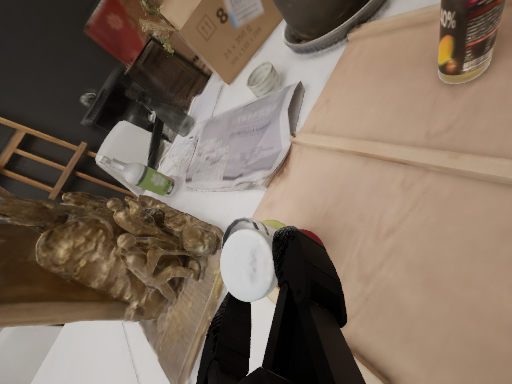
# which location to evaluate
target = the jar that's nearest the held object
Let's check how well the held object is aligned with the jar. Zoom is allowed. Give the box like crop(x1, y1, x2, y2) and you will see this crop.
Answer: crop(160, 170, 370, 380)
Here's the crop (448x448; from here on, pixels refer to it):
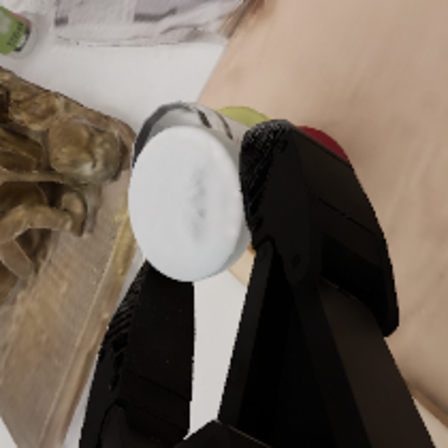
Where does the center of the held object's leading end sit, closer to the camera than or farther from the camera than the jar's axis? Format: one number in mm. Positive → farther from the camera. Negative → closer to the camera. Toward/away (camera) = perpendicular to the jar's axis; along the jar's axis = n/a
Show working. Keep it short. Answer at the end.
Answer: Leading end at (195, 197), jar at (166, 150)
Gap along the axis ≈ 19.0 mm
Pushed straight on, it lands at (221, 203)
Its miss has a component of 66.0 px closer to the camera
Scale that way ≈ 1.59 px/mm
Offset = 66.0 / 1.59 = 41.5 mm
Answer: -41.5
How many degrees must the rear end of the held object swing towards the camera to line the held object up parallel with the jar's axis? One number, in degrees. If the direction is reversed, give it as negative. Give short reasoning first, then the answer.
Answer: Leading end at (195, 197)
10 mm back along its center line: (180, 199)
If it were straight, that would be at (180, 194)
The difference has a component of 0.9 px closer to the camera
At about 1.9 px/mm, that's 0.9 / 1.9 = 0.5 mm
Its rear end leans asin(0.5 / 10) = 3° that way, so its leading end points farther from the camera
Answer: -3
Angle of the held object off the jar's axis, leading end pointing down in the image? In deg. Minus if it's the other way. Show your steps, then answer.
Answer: Leading end at (195, 197)
10 mm back along its center line: (180, 199)
If it were straight, that would be at (180, 194)
The difference has a component of 4.9 px down in the image
At about 2.64 px/mm, that's 4.9 / 2.64 = 1.9 mm
Its rear end leans asin(1.9 / 10) = 11° that way, so its leading end points up in the image
Answer: -11
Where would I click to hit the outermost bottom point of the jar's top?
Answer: (152, 202)
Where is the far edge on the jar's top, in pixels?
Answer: (133, 142)
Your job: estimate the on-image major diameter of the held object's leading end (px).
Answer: 151
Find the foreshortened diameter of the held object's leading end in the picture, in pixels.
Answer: 113
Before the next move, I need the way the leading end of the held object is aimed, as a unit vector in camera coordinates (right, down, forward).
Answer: [0.59, 0.19, 0.78]
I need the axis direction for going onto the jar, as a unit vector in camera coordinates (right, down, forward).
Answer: [0.60, 0.37, 0.71]
